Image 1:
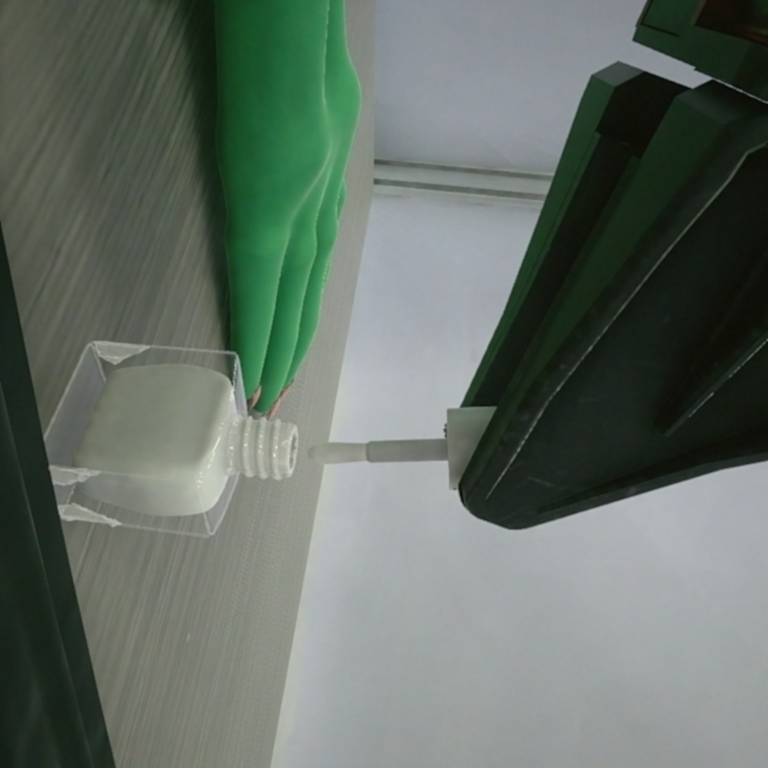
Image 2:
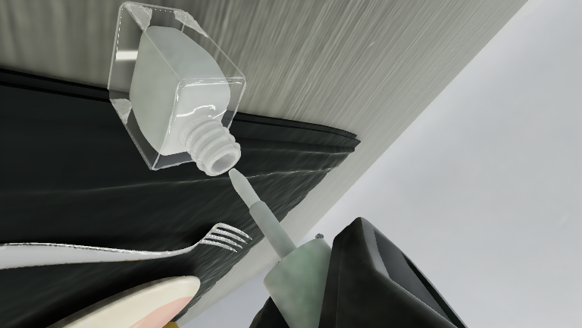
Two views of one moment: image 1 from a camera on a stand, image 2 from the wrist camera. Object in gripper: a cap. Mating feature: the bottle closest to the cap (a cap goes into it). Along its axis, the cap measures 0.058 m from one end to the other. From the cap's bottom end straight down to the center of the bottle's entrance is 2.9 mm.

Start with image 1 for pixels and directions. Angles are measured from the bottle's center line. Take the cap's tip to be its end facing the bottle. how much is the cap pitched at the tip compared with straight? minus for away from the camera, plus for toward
-2°

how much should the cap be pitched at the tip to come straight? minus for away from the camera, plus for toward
+2°

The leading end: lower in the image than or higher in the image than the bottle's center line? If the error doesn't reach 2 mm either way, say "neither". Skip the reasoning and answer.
neither

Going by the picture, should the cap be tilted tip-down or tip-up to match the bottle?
tip-up

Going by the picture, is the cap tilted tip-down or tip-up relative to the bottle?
tip-down
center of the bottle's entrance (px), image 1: (293, 451)
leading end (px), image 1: (308, 453)
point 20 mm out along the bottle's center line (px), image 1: (395, 462)
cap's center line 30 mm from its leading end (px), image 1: (463, 449)
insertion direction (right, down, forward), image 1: [-0.99, -0.10, 0.05]
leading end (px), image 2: (232, 171)
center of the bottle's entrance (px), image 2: (224, 163)
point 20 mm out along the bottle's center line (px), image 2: (270, 226)
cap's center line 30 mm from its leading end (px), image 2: (302, 272)
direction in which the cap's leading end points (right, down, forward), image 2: [-0.57, -0.69, 0.44]
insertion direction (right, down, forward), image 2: [-0.60, -0.74, 0.31]
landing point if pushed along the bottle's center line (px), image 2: (225, 162)
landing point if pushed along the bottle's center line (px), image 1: (293, 452)

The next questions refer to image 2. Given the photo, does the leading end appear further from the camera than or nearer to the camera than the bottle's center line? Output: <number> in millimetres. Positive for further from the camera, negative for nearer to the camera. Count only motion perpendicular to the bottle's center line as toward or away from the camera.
0.3

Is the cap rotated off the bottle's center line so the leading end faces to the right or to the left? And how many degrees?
right, 1 deg
